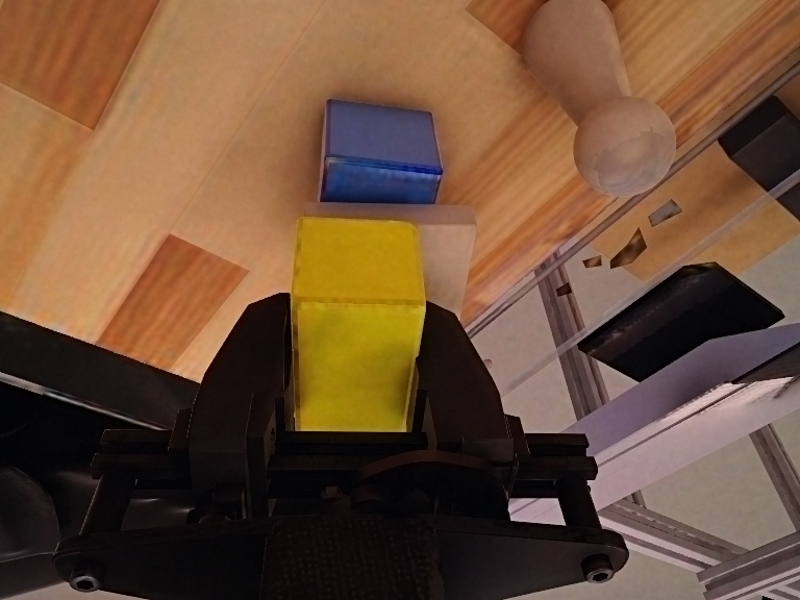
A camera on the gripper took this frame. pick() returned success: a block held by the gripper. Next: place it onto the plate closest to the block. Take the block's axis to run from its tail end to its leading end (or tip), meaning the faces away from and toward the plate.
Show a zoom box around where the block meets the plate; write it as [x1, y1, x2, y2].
[140, 130, 530, 520]
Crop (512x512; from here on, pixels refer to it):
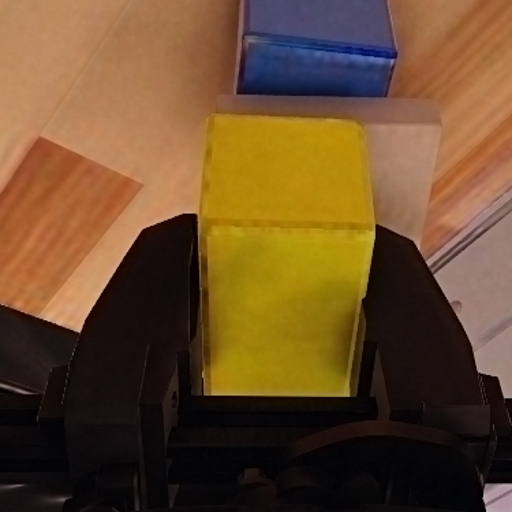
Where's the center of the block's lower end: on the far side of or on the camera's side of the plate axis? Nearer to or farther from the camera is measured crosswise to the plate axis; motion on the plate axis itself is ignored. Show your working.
Leading end at [280, 232], plate at [323, 210]
Gap along the axis ≈ 4.7 mm
Pushed straight on, it lands at [280, 216]
Its miss has a component of 4.7 px away from the camera
Scale that way ≈ 3.46 px/mm
Offset = 4.7 / 3.46 = 1.4 mm
Final answer: Far side
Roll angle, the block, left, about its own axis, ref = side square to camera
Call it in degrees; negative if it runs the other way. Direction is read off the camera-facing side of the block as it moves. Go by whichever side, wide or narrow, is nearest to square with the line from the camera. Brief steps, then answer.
Across its leading end, its midline runs from [209, 231] to [349, 234]
Square to the camera, that would run from [210, 232] to [349, 233]
So it's rolled about 2° right
Final answer: -2
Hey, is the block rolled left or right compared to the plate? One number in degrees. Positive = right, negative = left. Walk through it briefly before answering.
Across its leading end, its midline runs from [209, 231] to [349, 234]
Matched to the plate, that would run from [209, 231] to [349, 233]
So it's rolled about 1° right
Final answer: 1
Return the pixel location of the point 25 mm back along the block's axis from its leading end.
[280, 331]
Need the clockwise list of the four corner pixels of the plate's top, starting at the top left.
[212, 120], [446, 125], [414, 283], [219, 282]
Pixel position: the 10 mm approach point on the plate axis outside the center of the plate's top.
[326, 246]
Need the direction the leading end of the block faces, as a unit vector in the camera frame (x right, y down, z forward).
[-0.05, -0.70, 0.71]
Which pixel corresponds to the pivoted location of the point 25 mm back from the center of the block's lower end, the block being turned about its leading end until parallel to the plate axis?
[281, 332]
